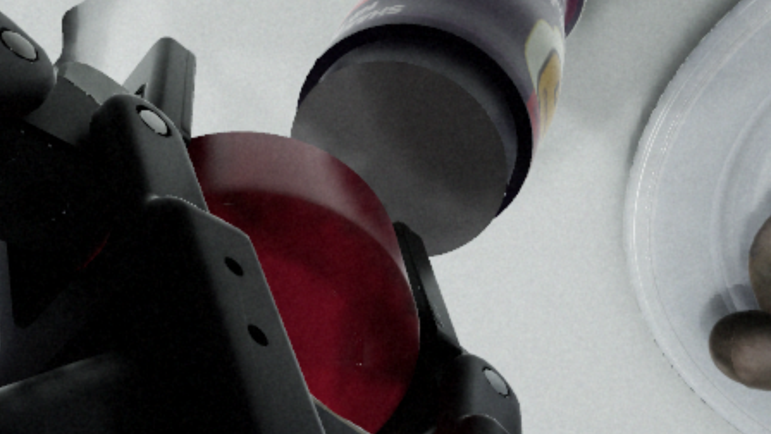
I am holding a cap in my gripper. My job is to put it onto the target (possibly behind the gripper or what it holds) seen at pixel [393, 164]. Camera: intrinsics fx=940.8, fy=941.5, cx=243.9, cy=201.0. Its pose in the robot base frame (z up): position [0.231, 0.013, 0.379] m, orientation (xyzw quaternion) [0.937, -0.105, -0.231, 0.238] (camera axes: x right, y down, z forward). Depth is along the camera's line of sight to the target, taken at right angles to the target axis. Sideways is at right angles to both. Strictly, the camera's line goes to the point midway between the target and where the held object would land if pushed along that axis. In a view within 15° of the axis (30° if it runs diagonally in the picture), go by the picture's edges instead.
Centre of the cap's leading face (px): [240, 277]
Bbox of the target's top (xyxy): [288, 61, 507, 258]
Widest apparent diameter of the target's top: 225 px
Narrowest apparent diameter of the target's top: 188 px
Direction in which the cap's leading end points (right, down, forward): [-0.02, -0.46, 0.89]
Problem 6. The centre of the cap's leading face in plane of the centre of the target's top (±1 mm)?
No
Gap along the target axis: 43 mm
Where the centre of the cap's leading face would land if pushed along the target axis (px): [326, 153]
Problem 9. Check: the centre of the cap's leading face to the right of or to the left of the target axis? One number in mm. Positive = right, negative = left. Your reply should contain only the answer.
-12
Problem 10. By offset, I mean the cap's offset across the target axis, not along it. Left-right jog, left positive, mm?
-12 mm
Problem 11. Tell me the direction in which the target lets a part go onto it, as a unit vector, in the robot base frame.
[0.00, 0.00, -1.00]
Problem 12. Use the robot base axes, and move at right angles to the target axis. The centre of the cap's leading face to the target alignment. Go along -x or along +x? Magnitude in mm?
+x, 13 mm
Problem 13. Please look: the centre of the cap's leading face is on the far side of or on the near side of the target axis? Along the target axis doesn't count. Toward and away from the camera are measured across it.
Far side
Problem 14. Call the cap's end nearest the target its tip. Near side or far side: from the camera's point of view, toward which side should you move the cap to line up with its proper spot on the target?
Near side
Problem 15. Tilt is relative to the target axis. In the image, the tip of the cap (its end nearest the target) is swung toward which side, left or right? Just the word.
left
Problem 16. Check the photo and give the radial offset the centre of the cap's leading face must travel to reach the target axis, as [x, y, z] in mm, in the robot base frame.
[12.8, -4.0, 0.0]
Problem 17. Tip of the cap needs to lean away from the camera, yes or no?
No
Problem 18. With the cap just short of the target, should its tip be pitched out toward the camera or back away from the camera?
Out toward the camera
